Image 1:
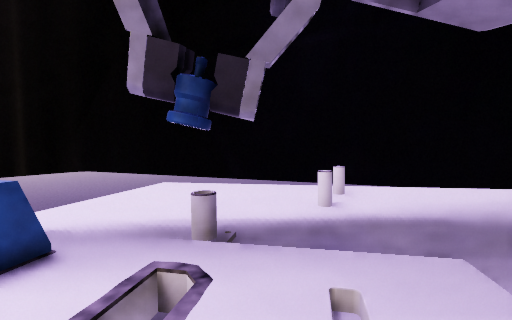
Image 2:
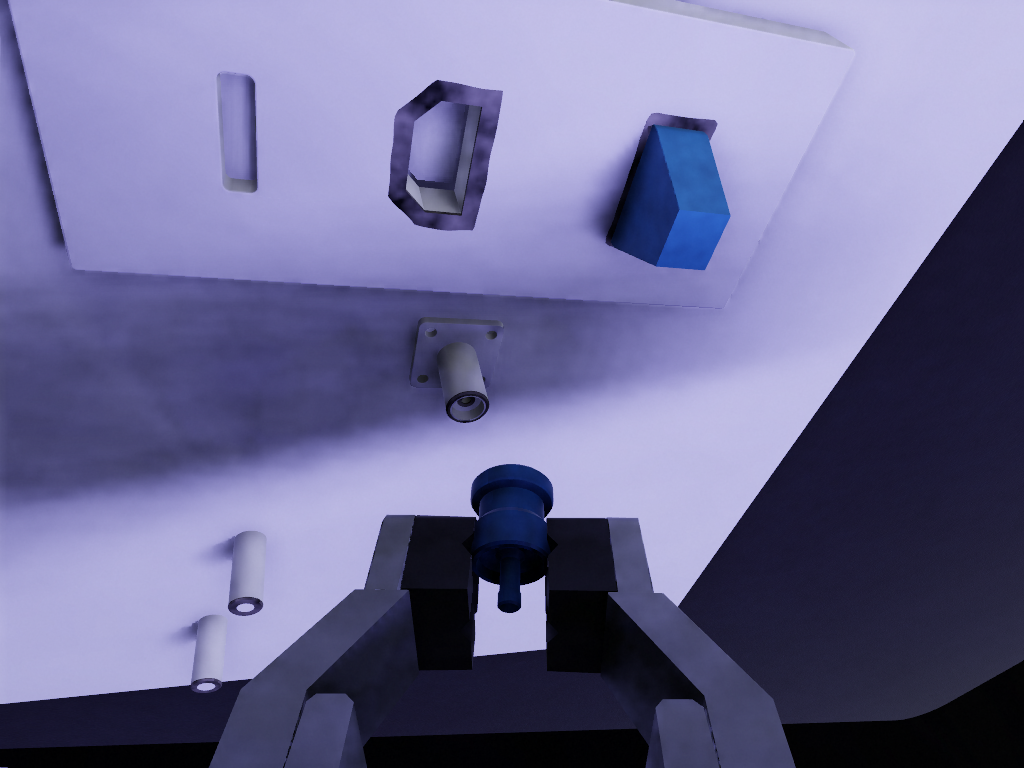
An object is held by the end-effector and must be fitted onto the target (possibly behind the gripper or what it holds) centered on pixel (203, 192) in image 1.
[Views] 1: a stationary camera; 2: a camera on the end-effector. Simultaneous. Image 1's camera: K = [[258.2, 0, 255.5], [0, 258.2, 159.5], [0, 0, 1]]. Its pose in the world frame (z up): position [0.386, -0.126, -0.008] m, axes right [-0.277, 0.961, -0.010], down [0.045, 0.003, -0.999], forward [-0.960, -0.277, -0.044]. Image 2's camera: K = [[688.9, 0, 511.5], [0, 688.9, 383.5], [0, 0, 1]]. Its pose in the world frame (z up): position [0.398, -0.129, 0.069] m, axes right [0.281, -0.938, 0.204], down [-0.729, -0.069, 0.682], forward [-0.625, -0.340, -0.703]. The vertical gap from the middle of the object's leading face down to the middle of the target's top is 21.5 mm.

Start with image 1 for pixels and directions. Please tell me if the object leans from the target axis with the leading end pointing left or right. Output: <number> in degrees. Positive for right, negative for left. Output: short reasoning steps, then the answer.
Leading end at (188, 126)
20 mm back along its center line: (201, 63)
If it were straight, that would be at (187, 62)
The difference has a component of 14.2 px right
At about 3.27 px/mm, that's 14.2 / 3.27 = 4.3 mm
Its rear end leans asin(4.3 / 20) = 12° that way, so its leading end points left
Answer: -12
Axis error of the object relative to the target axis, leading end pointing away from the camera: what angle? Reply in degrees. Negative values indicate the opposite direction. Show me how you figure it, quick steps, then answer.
If it were straight, the object would be seen about 95° from end-on
It's seen about 91° from end-on
Its rear end leans 95 - 91 = 4° toward the camera, so its leading end points away from the camera
Answer: 4
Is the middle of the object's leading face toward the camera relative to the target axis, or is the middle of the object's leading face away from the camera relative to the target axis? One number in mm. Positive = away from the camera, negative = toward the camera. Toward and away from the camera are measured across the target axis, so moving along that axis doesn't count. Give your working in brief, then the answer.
Image 1: leading end at (188, 126), target at (203, 192)
Image 2: leading end at (512, 488), target at (468, 408)
Let g be the gap along the axis, d the offset away from image 1's camera, and s the offset to the right in image 1
s ≈ -4.4 mm
In image 1 it looks 21.1 mm out along the axis: 0.99 g + 0.16 d = 21.1
In image 2 it looks 14.8 mm out along the axis: 0.72 g + 0.69 d + 0.07 s = 14.8
Solving: g = 21.4 mm, d = -0.4 mm
Answer: -0.4
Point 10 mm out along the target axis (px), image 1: (203, 161)
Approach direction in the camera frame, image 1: [0.01, 1.00, 0.04]
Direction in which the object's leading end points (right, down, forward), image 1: [-0.22, 0.98, 0.05]
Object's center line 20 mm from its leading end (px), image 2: (509, 596)
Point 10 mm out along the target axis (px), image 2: (476, 447)
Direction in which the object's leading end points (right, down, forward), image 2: [0.02, -0.69, 0.72]
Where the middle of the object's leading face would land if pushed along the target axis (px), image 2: (489, 399)
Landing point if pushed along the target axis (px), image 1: (189, 193)
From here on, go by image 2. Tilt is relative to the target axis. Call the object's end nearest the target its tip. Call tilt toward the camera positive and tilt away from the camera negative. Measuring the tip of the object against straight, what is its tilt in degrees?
-2°
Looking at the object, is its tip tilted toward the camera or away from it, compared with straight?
away
